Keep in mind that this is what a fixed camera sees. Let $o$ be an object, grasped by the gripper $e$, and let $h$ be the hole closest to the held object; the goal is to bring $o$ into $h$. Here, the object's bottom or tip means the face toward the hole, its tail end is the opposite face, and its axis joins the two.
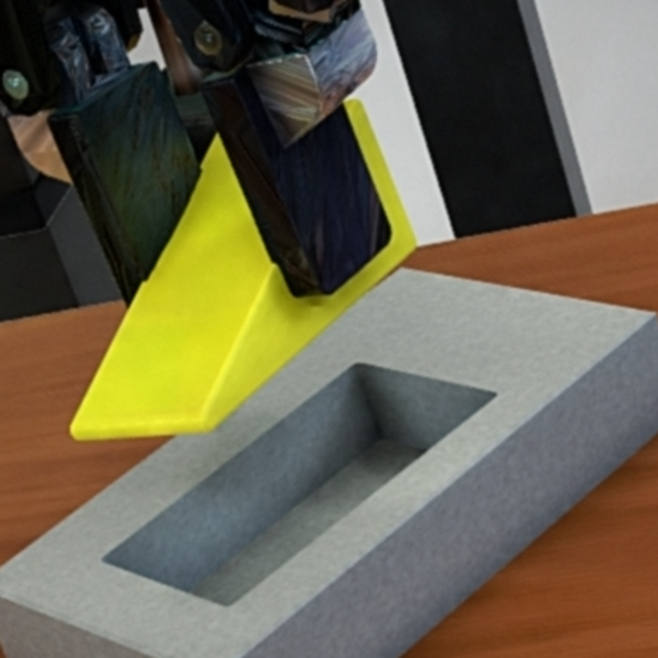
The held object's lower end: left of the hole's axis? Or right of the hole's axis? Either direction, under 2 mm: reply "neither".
neither
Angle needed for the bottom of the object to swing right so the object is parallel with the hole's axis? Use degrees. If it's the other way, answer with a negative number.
-4
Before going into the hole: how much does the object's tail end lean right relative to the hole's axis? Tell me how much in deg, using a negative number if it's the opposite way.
-4
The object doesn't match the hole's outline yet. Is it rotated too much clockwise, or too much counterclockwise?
It's rotated too much counterclockwise.
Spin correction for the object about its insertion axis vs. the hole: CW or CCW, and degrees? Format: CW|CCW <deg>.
CW 11
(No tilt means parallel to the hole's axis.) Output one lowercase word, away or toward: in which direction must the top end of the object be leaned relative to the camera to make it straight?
toward
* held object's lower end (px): [251, 343]
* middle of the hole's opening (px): [300, 476]
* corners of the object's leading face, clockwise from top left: [72, 445], [283, 264], [421, 245], [213, 436]
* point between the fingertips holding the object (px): [264, 284]
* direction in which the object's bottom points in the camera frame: [0.39, 0.86, 0.32]
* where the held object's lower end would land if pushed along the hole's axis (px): [296, 477]
